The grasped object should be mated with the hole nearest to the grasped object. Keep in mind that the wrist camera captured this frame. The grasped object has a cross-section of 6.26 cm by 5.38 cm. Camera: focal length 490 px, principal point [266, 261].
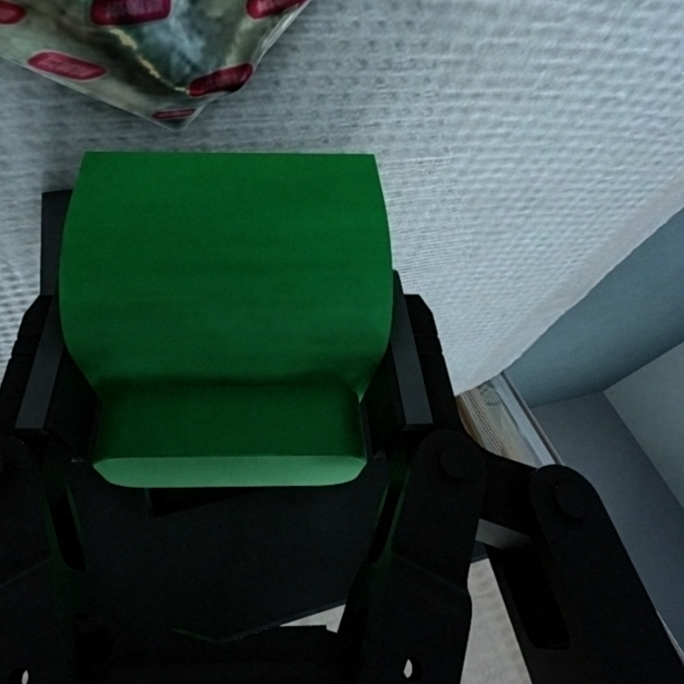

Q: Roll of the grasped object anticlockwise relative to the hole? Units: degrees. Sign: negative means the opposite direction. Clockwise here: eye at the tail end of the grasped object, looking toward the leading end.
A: -13
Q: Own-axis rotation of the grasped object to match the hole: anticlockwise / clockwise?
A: Anticlockwise
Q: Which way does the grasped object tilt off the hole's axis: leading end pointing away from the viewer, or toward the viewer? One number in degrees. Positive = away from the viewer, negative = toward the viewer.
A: +1
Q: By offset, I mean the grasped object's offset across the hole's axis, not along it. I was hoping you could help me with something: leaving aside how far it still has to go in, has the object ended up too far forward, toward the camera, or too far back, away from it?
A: forward
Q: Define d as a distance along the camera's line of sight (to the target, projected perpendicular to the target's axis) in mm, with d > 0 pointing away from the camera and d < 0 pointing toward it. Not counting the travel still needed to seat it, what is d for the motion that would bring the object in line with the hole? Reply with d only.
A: 3
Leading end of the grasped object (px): [235, 385]
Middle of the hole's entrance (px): [234, 403]
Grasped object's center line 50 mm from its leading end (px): [229, 290]
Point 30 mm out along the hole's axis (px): [236, 362]
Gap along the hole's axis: 21 mm
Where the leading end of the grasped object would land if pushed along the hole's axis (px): [234, 412]
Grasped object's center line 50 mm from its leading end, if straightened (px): [239, 287]
